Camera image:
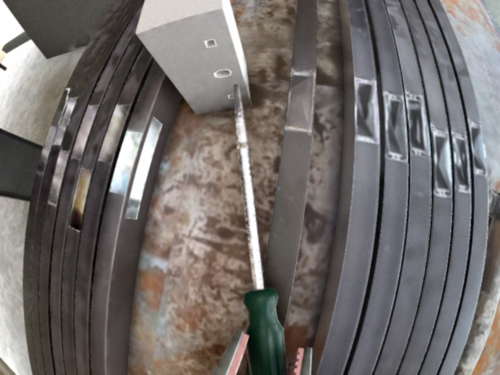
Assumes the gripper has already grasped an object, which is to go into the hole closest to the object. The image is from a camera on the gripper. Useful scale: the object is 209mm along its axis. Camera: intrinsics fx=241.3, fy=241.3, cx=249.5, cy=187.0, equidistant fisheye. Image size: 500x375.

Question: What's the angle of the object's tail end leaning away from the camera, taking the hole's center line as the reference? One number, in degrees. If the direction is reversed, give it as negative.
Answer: -1.7
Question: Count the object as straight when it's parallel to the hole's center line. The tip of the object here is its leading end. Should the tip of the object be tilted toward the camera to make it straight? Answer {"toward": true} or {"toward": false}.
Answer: {"toward": true}
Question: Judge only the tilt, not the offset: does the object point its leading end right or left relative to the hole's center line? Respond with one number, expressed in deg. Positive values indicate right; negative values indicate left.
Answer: -0.6
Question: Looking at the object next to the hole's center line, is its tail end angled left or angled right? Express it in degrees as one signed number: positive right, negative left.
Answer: +0.6
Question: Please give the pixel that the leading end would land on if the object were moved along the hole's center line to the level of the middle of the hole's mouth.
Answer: [234, 70]
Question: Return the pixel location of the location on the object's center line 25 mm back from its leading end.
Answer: [239, 116]
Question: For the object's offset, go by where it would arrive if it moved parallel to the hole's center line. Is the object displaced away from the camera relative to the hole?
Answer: No
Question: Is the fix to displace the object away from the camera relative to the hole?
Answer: Yes
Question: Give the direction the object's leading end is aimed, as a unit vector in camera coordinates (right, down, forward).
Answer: [-0.11, -0.97, 0.22]
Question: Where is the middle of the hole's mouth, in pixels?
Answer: [222, 73]
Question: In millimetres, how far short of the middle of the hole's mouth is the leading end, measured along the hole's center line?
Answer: 13 mm
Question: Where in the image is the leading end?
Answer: [236, 84]
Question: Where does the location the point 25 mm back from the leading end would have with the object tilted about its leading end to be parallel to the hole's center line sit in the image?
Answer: [239, 117]
